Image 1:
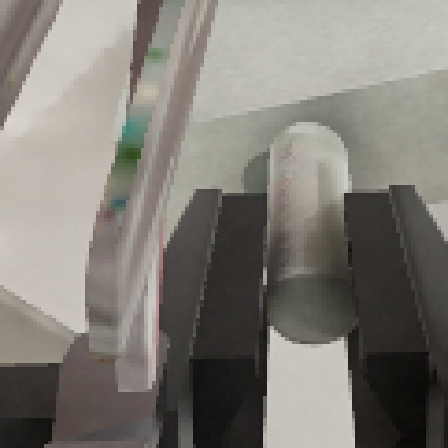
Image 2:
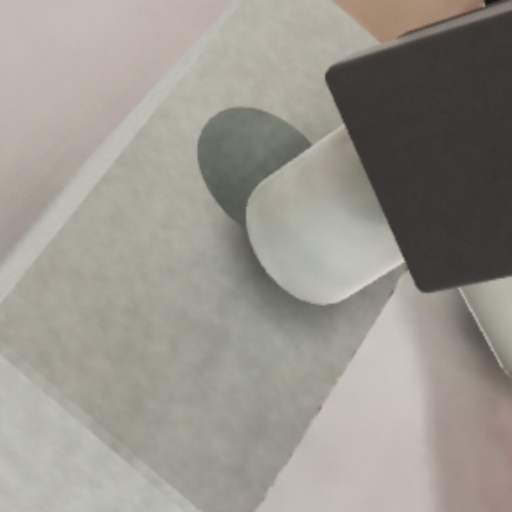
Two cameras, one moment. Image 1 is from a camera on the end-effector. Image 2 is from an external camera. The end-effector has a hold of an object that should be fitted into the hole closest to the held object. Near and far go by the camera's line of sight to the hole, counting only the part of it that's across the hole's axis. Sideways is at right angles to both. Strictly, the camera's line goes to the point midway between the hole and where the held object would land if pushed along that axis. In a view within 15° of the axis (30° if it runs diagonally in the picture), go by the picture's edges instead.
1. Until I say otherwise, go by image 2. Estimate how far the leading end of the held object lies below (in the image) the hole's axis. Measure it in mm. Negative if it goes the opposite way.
7.4
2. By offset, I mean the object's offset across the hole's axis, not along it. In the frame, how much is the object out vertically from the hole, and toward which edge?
7.4 mm, toward the bottom edge
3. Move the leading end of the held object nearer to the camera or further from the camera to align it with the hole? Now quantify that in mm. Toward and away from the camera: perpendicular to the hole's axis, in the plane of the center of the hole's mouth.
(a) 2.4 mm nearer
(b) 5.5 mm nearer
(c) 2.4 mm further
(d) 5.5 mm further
d
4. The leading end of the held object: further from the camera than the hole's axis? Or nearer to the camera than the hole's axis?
nearer
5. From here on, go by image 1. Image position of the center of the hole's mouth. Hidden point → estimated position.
(286, 180)
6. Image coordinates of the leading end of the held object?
(308, 152)
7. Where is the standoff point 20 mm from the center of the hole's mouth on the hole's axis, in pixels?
(282, 251)
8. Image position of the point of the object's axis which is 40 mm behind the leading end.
(306, 283)
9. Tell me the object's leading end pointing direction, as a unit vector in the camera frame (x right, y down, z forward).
[-0.04, -0.45, 0.89]
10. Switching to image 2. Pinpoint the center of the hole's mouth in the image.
(267, 174)
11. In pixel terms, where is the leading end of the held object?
(295, 245)
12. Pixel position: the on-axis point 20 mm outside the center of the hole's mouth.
(370, 73)
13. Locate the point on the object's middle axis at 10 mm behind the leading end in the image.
(353, 206)
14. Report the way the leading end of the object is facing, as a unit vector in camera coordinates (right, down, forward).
[-0.59, 0.43, 0.68]
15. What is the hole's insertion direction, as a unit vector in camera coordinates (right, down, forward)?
[-0.53, 0.53, 0.67]
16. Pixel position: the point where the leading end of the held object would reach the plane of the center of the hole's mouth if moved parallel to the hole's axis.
(290, 249)
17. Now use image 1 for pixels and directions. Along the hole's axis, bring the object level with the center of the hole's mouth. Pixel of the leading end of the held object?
(308, 149)
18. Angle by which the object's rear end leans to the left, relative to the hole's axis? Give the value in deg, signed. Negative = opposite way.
0
